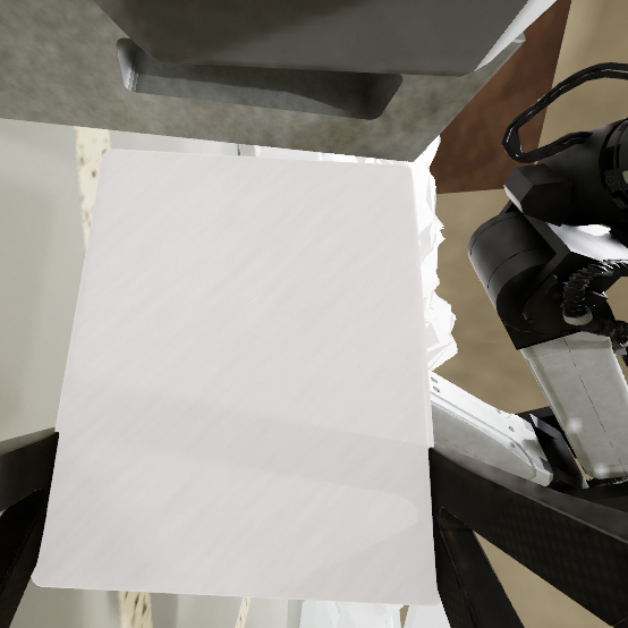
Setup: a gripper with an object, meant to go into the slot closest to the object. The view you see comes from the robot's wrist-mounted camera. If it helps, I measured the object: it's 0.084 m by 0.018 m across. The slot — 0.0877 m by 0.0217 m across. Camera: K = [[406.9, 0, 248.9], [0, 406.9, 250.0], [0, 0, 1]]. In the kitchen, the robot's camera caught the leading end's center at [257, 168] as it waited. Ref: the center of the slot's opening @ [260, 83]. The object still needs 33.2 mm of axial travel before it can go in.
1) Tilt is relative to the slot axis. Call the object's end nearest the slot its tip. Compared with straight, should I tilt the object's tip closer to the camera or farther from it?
Farther from the camera.

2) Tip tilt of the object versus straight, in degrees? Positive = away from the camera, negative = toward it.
-4°

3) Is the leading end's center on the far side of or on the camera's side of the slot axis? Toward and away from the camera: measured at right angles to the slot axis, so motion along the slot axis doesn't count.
camera's side

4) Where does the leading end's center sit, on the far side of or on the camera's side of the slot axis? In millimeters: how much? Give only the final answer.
camera's side, 2.2 mm

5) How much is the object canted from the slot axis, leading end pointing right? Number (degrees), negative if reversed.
1

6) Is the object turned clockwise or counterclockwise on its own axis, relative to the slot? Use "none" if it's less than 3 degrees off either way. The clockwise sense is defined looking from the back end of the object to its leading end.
counterclockwise

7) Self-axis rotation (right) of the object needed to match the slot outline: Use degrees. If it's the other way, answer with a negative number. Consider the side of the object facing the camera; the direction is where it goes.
6
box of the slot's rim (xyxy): [113, 36, 407, 120]
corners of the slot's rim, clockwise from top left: [113, 36], [407, 75], [377, 120], [125, 91]
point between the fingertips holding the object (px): [242, 457]
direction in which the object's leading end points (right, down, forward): [0.05, -0.96, 0.29]
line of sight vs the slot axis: 47 degrees
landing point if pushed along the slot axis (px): [260, 78]
